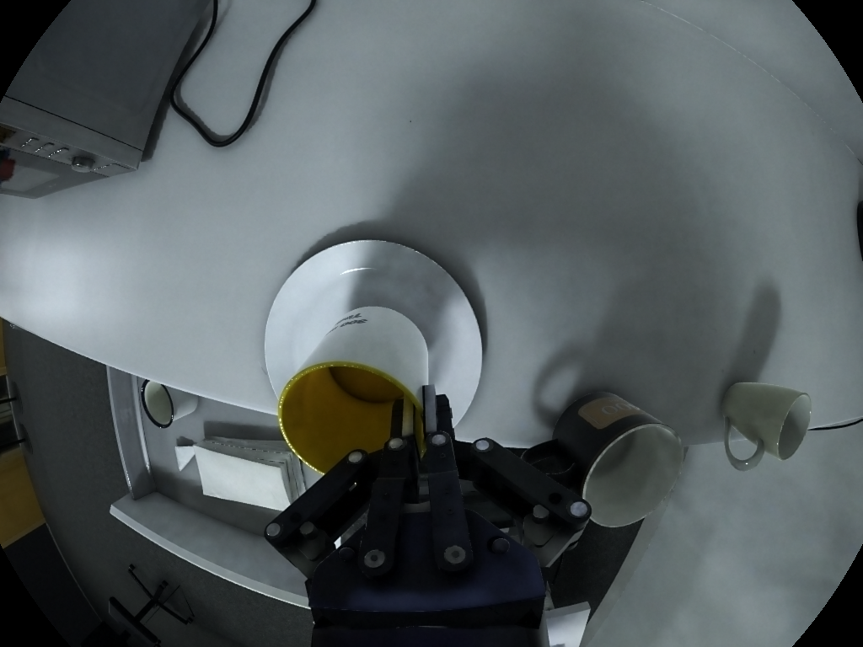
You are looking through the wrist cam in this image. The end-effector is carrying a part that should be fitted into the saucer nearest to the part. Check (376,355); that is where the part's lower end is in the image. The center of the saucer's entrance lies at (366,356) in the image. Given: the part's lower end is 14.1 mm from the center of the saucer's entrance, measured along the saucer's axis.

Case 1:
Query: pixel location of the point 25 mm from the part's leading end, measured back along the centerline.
(370,370)
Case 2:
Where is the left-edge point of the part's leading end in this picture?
(327,355)
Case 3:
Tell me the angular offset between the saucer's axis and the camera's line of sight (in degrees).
17
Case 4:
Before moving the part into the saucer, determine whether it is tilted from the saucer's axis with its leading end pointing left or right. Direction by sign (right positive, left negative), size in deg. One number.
-3
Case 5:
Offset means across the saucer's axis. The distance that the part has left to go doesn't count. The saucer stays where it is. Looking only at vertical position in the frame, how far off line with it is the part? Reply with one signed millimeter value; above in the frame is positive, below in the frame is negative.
+4.0 mm
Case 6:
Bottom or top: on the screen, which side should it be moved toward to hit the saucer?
bottom
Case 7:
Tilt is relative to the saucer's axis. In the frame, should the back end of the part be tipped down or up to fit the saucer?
up
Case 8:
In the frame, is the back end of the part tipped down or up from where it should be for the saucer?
down
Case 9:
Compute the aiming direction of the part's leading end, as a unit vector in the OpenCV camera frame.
[0.00, -0.34, 0.94]
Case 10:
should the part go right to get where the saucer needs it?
no
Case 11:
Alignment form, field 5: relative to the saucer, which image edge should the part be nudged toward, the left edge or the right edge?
Left edge
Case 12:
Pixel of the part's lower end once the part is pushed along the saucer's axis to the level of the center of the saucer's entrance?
(379,352)
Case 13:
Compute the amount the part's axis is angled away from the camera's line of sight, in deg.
27
